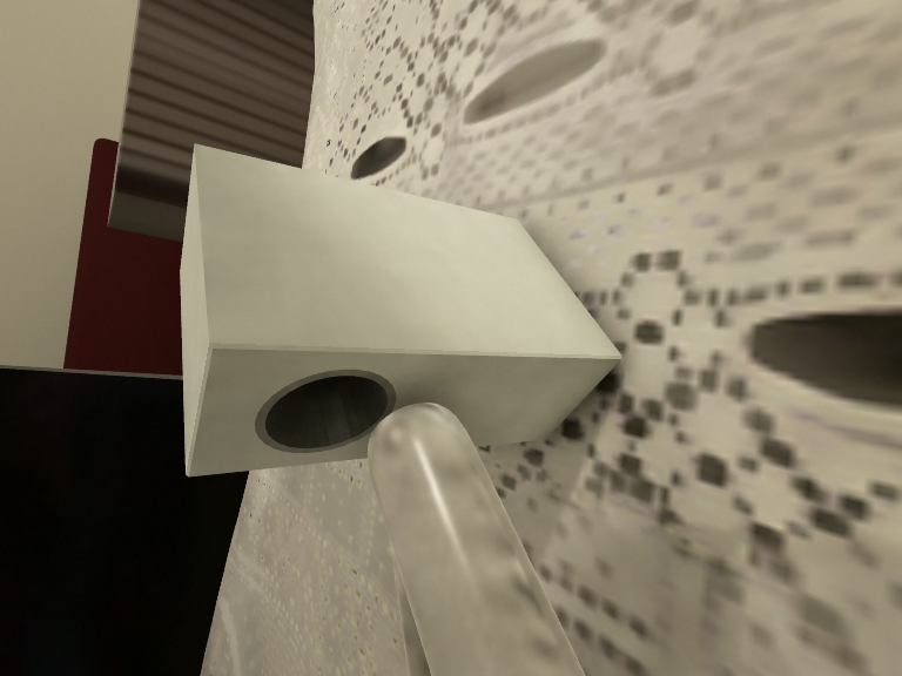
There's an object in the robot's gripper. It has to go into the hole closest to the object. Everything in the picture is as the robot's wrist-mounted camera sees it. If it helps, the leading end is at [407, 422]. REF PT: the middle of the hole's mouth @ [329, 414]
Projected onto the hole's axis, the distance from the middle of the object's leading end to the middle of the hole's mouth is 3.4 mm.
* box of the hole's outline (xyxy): [265, 375, 387, 448]
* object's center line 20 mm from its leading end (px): [455, 545]
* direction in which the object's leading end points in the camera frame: [-0.38, -0.73, 0.57]
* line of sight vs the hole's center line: 57°
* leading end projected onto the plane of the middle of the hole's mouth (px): [401, 404]

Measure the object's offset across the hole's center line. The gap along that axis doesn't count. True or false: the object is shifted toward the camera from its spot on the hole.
False

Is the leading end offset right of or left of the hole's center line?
right

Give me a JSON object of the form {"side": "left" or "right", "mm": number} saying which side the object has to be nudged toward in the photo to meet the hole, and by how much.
{"side": "left", "mm": 10.9}

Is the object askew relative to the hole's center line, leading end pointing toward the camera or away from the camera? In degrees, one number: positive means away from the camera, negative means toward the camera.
-1

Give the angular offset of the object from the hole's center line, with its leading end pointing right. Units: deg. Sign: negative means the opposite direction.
-1
